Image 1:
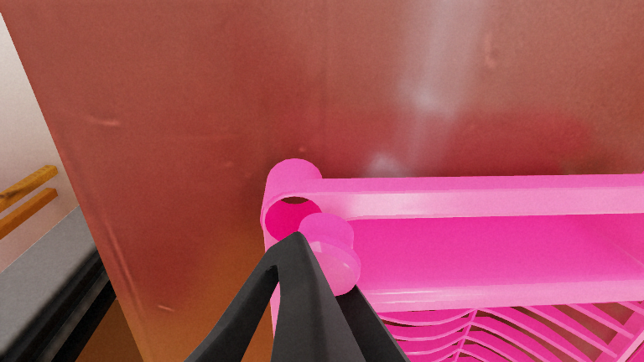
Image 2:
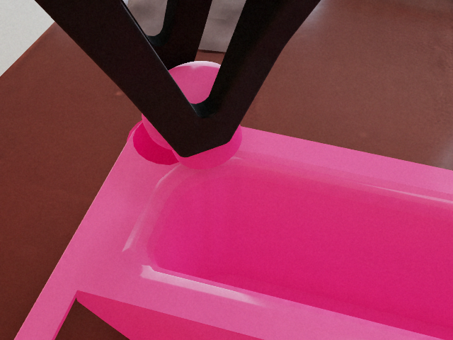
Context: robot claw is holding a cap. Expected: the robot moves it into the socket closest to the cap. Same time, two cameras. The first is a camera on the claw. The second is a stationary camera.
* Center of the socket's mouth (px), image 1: (294, 221)
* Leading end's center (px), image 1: (326, 232)
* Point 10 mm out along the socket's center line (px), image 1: (294, 237)
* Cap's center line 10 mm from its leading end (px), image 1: (322, 252)
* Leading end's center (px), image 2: (207, 140)
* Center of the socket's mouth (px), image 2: (170, 138)
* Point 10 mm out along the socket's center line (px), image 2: (169, 114)
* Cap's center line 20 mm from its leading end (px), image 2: (188, 95)
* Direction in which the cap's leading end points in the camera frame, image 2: [0.23, 0.57, 0.79]
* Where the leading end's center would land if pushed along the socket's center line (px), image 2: (207, 151)
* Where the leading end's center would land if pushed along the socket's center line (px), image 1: (325, 224)

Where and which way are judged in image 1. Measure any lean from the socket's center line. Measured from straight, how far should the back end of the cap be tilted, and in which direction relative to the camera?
11°, toward the camera

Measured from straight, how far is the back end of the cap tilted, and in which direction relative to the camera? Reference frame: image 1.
11°, away from the camera

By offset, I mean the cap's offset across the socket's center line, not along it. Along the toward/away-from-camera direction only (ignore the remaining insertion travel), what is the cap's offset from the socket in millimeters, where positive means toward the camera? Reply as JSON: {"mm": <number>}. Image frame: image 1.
{"mm": -2.9}

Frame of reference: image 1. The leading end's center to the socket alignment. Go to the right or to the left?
Left

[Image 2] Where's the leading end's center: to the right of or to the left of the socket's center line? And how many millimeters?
Right, 11.5 mm
